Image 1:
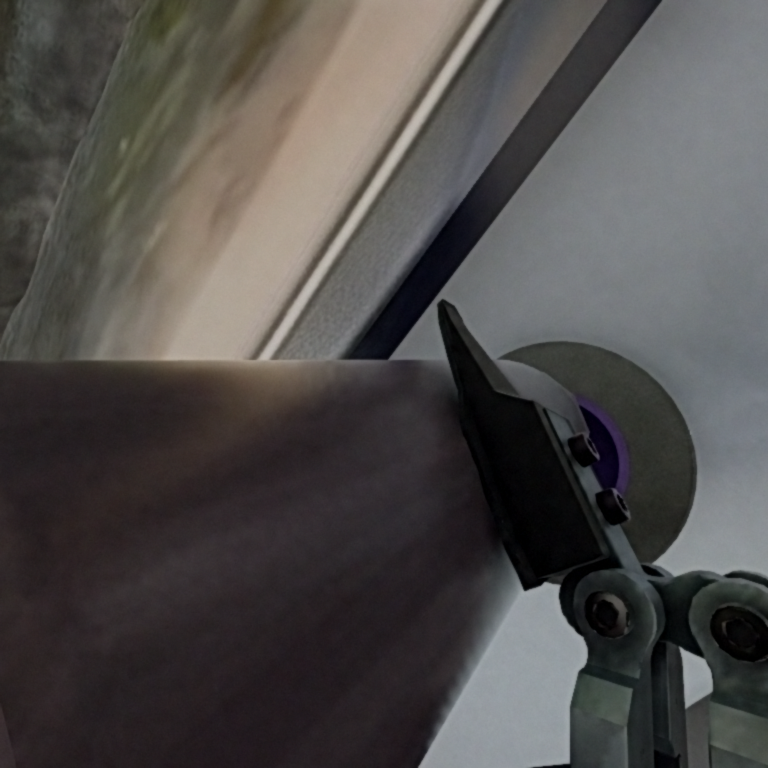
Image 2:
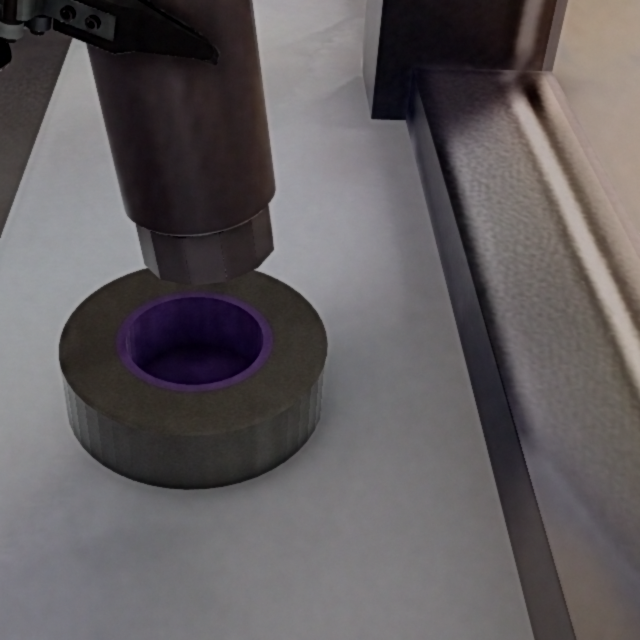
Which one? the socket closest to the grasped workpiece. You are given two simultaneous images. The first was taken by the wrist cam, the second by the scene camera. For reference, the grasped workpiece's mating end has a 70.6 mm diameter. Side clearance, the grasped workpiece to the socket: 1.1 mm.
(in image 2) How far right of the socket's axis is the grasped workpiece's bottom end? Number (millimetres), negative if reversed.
+8.4
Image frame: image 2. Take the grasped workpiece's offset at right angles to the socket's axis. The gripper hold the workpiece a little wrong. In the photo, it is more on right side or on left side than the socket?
Right side
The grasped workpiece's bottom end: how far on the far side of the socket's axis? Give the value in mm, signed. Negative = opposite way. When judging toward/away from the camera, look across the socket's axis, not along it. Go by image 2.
-12.8
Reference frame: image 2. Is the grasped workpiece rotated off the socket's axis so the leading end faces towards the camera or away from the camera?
towards
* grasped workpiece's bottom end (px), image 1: (515, 434)
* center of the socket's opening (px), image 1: (550, 459)
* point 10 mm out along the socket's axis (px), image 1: (545, 460)
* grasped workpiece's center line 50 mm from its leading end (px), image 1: (479, 453)
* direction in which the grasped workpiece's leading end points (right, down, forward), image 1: [0.52, -0.05, 0.85]
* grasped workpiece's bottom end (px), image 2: (209, 248)
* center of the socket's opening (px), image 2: (195, 338)
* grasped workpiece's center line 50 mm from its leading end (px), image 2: (193, 154)
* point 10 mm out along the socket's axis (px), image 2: (194, 324)
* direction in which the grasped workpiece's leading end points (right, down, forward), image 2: [0.08, 0.81, 0.59]
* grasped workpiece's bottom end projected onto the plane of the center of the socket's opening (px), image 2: (211, 353)
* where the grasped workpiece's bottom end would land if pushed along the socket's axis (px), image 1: (553, 434)
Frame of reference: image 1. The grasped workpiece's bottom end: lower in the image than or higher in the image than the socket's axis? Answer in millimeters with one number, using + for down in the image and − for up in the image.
-15.2
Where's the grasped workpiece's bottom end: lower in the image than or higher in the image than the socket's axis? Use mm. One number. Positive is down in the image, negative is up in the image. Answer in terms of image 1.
-15.2
